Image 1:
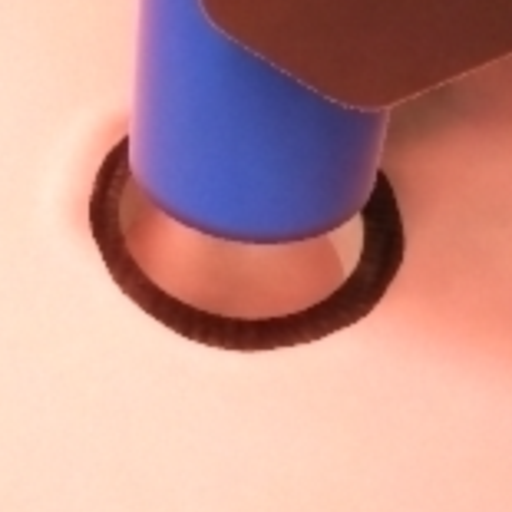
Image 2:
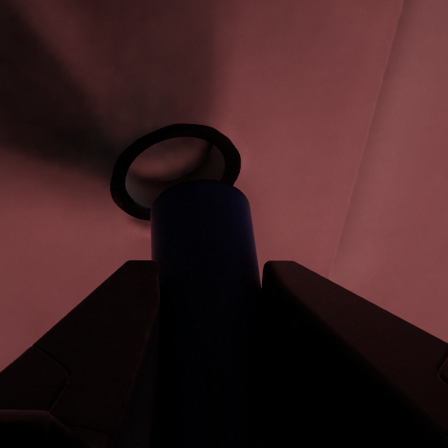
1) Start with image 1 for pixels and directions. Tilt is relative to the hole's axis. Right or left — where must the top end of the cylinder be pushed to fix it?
It must be pushed to the right.
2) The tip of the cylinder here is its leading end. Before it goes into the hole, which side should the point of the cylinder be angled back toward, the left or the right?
It should be angled back toward the left.
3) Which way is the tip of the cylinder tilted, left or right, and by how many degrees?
Right, 2 degrees
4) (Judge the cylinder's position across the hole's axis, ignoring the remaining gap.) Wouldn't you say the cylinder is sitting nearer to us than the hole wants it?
Yes
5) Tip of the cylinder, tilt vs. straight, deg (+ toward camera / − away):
10°
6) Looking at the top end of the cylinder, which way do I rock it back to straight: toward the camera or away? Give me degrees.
Toward the camera, 10°
